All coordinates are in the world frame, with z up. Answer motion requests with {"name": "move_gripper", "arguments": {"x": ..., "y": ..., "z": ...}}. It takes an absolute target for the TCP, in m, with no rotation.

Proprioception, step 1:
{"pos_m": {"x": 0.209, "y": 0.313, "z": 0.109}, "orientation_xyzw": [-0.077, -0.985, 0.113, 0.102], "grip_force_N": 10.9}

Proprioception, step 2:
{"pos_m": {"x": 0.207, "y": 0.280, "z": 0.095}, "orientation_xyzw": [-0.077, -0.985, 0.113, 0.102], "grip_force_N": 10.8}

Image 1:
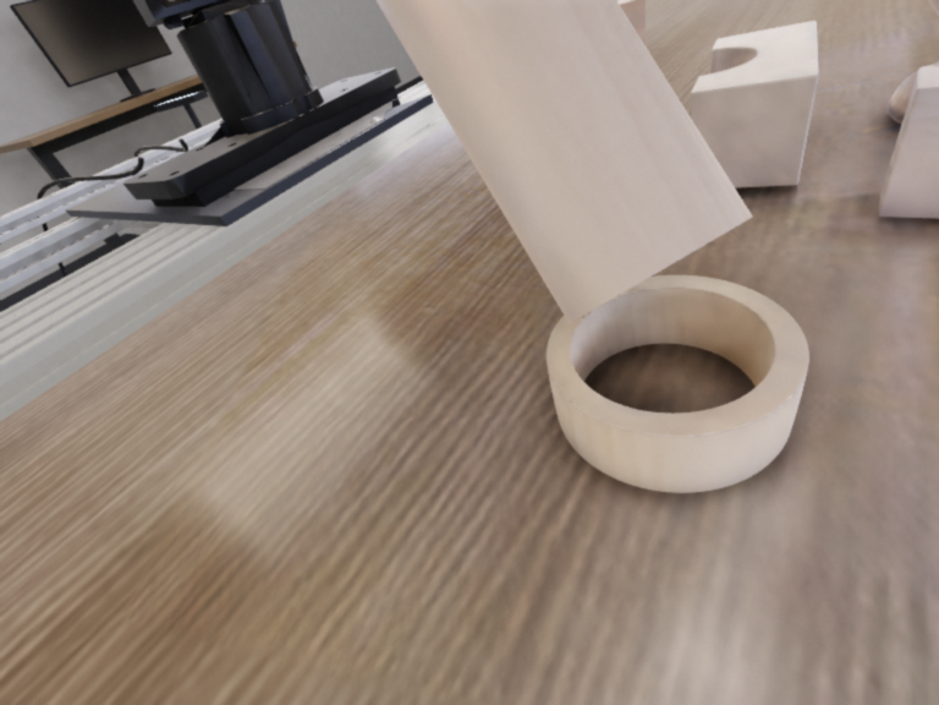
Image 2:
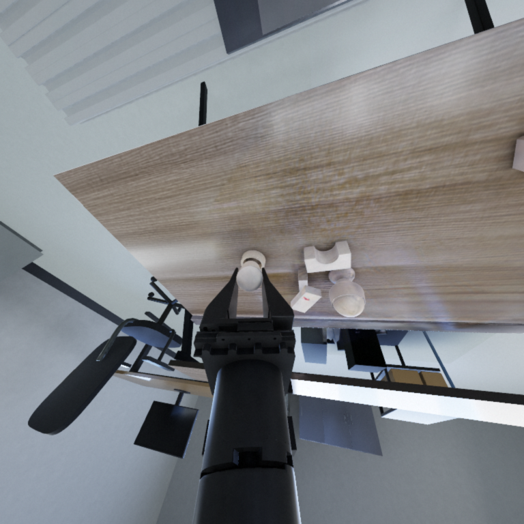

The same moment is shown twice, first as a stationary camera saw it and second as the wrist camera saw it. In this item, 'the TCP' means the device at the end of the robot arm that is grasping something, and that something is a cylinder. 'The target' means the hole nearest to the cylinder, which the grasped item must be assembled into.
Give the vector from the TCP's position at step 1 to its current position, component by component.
{"x": -0.002, "y": -0.033, "z": -0.014}
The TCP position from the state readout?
{"x": 0.207, "y": 0.280, "z": 0.095}
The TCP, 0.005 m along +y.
{"name": "move_gripper", "arguments": {"x": 0.207, "y": 0.285, "z": 0.095}}
